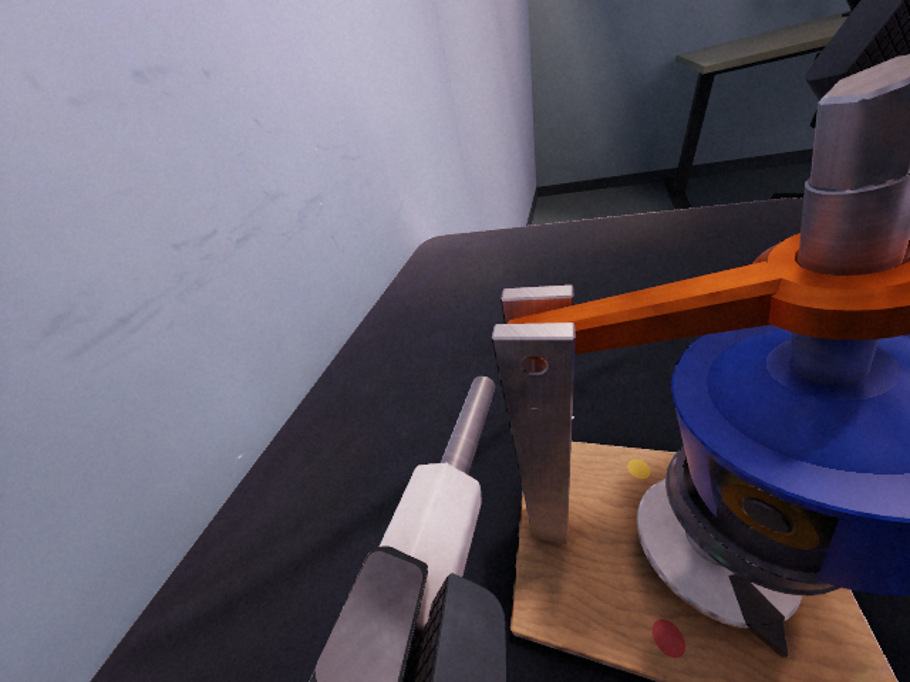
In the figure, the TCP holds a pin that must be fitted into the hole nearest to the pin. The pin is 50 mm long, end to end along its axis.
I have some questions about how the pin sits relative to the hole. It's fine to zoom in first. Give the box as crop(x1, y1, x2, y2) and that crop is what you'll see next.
crop(400, 280, 610, 490)
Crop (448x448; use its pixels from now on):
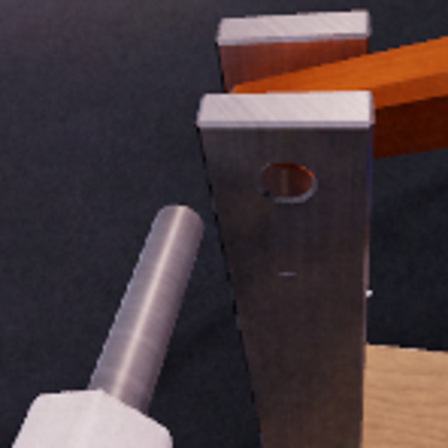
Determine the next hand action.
Tilt the pin's back end 4° to the right and 7° further from the camera, pivoting on its leading end. Move the pin 11.7 mm to the right and 2.4 mm nearer to the camera. Then guide it straight in.
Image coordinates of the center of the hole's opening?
[285, 182]
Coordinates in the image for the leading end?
[182, 218]
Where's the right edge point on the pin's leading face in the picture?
[205, 224]
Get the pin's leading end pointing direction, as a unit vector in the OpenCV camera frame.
[0.32, -0.58, 0.75]
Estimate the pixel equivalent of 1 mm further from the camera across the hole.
5.4
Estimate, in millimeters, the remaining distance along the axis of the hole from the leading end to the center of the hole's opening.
6.7 mm
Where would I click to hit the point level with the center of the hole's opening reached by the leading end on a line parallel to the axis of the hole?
[191, 178]
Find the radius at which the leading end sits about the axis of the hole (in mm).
11.9 mm
